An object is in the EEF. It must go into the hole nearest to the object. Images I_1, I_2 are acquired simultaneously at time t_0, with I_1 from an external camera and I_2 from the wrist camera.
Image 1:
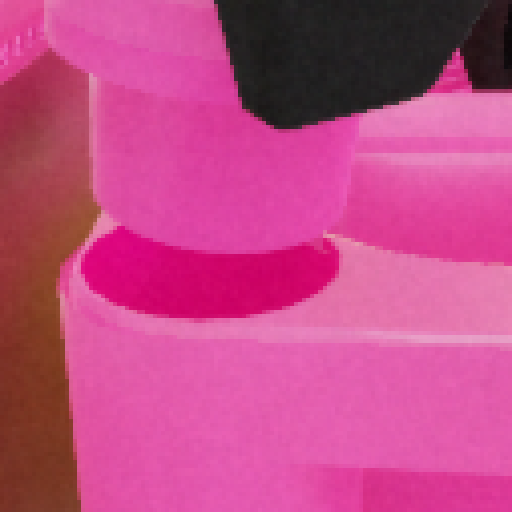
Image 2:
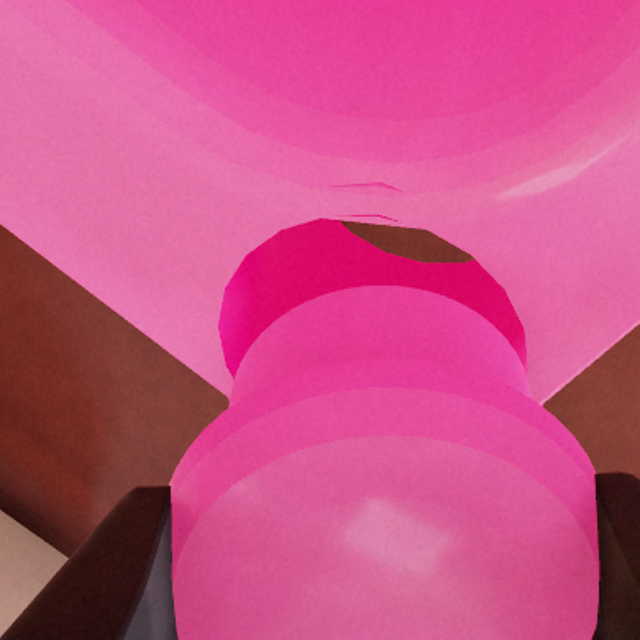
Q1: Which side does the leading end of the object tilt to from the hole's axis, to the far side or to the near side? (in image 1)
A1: Far side
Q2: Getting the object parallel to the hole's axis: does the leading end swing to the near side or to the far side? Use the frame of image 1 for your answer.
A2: Near side
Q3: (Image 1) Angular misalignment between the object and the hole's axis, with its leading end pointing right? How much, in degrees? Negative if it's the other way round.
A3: -6
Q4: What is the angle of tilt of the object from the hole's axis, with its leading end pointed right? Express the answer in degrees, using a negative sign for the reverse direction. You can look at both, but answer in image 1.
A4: -6
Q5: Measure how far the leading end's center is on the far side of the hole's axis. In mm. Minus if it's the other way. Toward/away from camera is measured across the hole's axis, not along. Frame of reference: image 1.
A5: -1.8
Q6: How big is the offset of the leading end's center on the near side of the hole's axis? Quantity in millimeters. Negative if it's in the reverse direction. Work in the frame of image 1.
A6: 1.8
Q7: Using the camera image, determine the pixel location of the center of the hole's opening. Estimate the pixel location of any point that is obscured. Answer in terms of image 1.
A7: [208, 258]
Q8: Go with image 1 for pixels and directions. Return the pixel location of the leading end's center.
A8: [217, 184]
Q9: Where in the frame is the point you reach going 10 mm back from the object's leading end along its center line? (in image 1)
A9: [226, 78]
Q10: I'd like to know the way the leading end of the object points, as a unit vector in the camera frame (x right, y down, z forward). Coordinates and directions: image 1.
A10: [-0.03, 0.89, 0.45]
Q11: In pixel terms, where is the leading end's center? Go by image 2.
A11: [380, 411]
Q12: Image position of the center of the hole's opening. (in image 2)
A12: [371, 346]
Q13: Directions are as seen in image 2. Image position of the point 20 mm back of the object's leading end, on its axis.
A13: [386, 605]
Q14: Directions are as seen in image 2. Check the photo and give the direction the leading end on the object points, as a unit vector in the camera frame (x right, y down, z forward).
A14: [-0.01, -0.49, 0.87]
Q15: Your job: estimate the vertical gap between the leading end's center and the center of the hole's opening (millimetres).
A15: 7.8 mm
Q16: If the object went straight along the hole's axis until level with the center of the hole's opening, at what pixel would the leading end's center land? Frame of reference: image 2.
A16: [397, 350]
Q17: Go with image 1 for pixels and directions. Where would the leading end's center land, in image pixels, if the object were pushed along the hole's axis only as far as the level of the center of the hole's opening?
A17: [219, 266]
